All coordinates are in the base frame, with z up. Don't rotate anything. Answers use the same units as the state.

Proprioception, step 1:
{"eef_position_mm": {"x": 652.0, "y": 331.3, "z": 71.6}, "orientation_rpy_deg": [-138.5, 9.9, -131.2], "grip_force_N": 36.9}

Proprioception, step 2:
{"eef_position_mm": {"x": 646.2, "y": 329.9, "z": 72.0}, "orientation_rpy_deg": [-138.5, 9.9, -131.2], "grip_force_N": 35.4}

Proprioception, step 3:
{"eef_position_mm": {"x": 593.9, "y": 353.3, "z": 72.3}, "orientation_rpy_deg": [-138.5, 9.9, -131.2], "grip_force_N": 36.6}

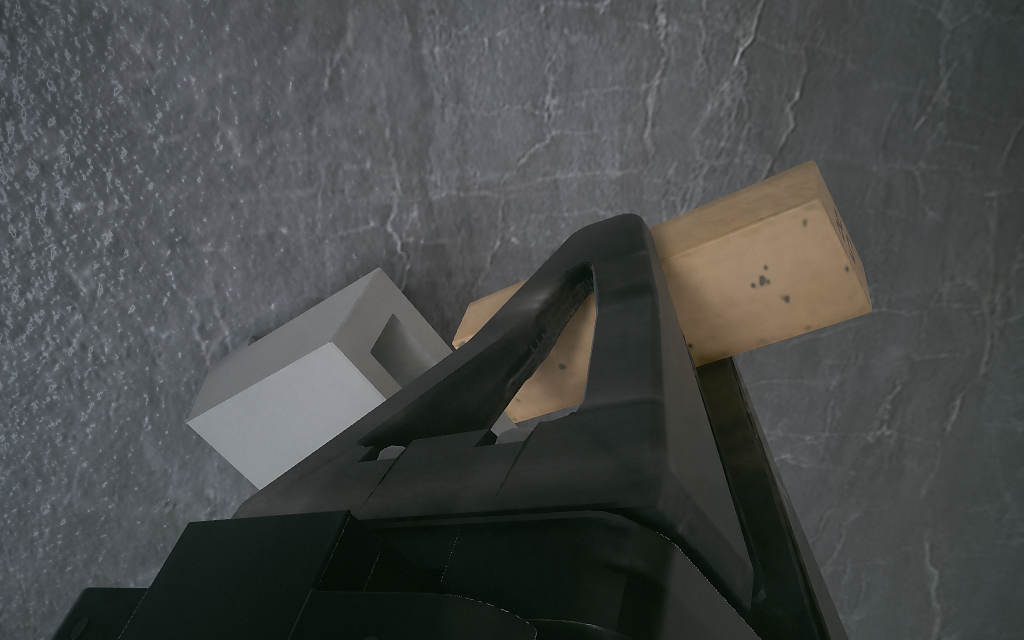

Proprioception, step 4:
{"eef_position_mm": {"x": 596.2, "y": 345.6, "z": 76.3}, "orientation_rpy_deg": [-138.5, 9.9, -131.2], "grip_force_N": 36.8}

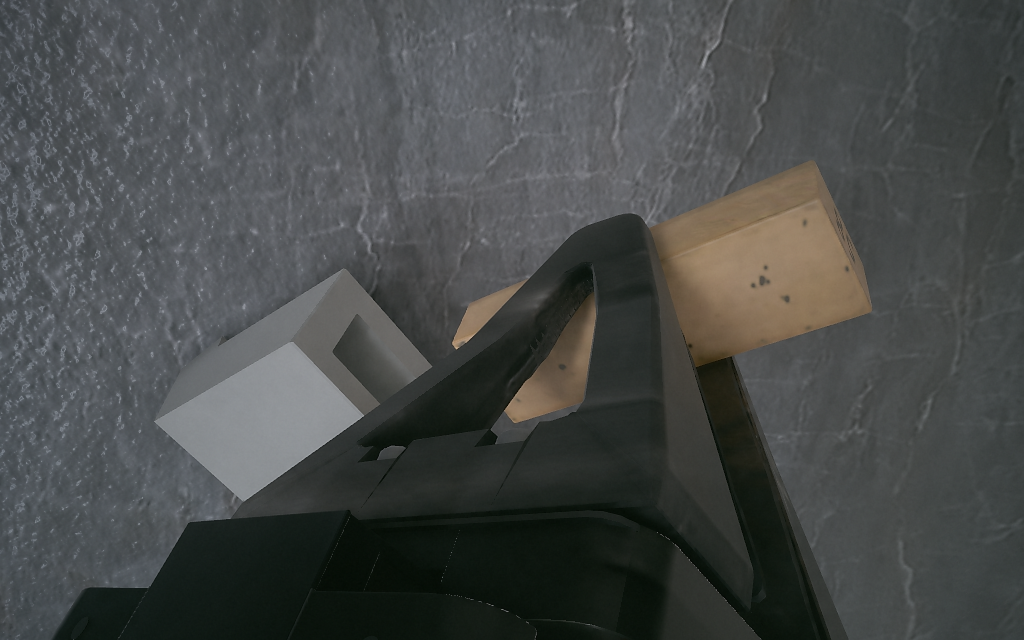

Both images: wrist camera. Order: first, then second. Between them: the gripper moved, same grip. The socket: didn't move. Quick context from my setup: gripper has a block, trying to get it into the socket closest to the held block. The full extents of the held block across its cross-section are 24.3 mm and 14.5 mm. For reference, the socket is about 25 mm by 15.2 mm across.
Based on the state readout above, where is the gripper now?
{"x": 596.2, "y": 345.6, "z": 76.3}

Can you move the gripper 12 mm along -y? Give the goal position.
{"x": 596.2, "y": 333.6, "z": 76.3}

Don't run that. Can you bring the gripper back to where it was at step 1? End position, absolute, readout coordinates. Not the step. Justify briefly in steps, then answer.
Now at {"x": 596.2, "y": 345.6, "z": 76.3}
Move by {"x": 55.8, "y": -14.3, "z": -4.7}
x: 596.2 + 55.8 = 652.0
y: 345.6 - 14.3 = 331.3
z: 76.3 - 4.7 = 71.6
So: {"x": 652.0, "y": 331.3, "z": 71.6}

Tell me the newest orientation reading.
[-138.5, 9.9, -131.2]
